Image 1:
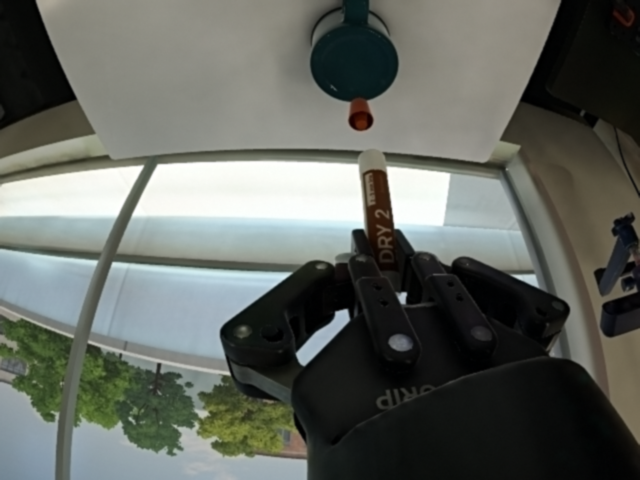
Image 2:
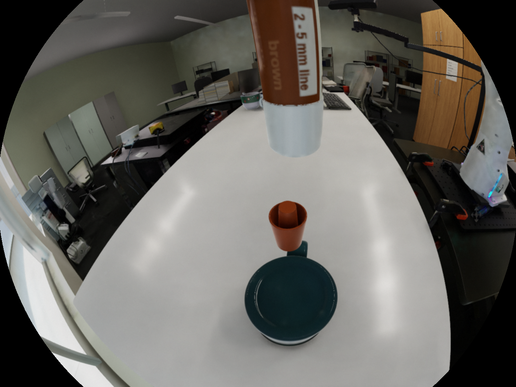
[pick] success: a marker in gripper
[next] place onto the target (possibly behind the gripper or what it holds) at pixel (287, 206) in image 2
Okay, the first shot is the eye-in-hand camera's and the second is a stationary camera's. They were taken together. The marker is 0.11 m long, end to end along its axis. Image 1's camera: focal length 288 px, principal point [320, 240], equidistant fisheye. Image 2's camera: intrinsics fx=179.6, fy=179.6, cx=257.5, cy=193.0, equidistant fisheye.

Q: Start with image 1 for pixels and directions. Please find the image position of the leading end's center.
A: [371, 157]

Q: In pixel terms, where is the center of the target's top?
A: [361, 125]

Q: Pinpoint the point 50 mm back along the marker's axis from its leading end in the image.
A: [379, 225]

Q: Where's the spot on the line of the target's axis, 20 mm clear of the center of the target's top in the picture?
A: [363, 141]

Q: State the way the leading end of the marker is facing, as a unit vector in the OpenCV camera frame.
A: [0.00, -0.91, 0.42]

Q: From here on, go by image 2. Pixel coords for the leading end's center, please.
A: [294, 142]

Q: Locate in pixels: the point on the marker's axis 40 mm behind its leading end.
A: [285, 15]

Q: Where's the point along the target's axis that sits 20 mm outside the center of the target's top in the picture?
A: [285, 170]

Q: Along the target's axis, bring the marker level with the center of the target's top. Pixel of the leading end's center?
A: [296, 211]

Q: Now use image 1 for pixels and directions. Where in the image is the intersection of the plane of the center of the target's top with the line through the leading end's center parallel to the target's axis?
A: [367, 128]

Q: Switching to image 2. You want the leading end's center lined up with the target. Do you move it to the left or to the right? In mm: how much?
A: left, 4 mm

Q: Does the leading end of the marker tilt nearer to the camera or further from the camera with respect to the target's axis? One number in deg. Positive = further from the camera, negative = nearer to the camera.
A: 7.8

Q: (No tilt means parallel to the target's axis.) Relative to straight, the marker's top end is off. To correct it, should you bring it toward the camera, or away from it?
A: away

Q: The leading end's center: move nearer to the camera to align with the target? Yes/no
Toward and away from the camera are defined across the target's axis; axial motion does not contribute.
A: no

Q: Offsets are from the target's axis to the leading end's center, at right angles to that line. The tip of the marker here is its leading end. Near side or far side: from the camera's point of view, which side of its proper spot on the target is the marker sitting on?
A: Near side

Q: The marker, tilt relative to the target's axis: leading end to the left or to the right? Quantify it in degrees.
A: left, 1.3 degrees

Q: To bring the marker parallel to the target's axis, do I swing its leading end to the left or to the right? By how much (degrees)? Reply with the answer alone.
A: right, 1.3 degrees
